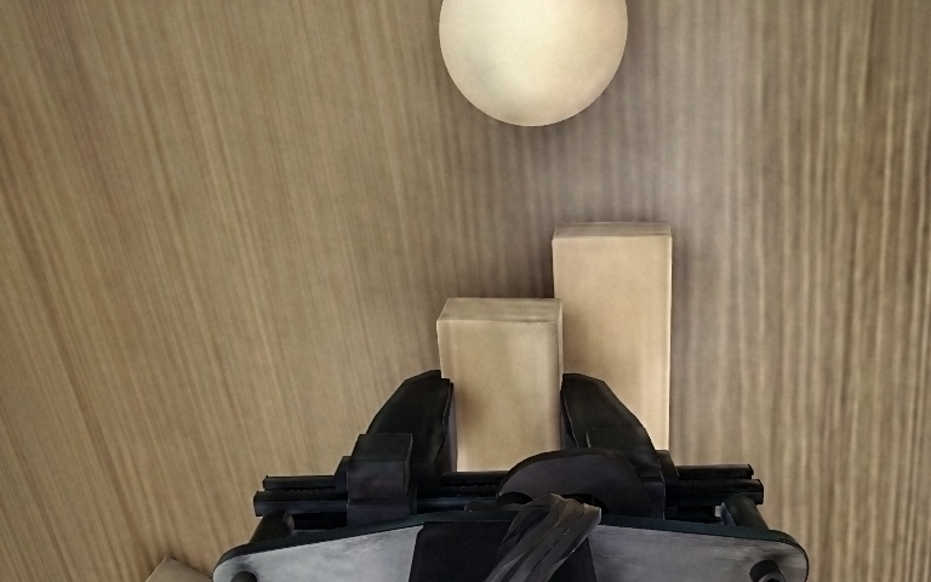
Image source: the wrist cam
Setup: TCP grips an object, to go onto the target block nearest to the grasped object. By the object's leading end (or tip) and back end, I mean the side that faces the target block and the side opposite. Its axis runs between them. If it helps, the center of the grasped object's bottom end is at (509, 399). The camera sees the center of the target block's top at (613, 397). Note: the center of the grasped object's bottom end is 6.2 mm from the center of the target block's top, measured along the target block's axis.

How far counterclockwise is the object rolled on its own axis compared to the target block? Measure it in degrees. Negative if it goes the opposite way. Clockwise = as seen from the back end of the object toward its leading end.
-1
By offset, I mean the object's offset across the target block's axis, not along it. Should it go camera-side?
Yes.
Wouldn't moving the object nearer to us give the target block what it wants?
Yes
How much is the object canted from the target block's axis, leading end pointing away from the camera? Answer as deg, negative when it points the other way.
-2
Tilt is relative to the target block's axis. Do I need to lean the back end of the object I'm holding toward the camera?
Yes.
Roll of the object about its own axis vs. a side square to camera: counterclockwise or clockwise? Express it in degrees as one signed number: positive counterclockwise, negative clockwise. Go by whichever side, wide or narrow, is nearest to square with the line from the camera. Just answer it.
14
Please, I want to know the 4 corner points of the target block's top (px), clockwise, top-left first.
(550, 237), (673, 234), (668, 537), (563, 531)
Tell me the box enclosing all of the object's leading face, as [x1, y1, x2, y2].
[447, 297, 566, 492]
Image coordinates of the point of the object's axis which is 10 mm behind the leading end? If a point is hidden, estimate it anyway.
(504, 419)
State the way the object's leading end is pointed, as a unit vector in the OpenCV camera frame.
[0.18, -0.39, 0.90]
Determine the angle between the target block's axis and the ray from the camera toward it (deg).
29°
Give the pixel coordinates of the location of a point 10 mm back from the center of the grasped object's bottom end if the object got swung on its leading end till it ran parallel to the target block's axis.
(504, 418)
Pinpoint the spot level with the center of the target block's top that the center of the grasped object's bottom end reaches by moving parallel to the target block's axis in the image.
(512, 388)
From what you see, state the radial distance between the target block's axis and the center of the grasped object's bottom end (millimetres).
27.5 mm
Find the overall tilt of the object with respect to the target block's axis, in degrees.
2°
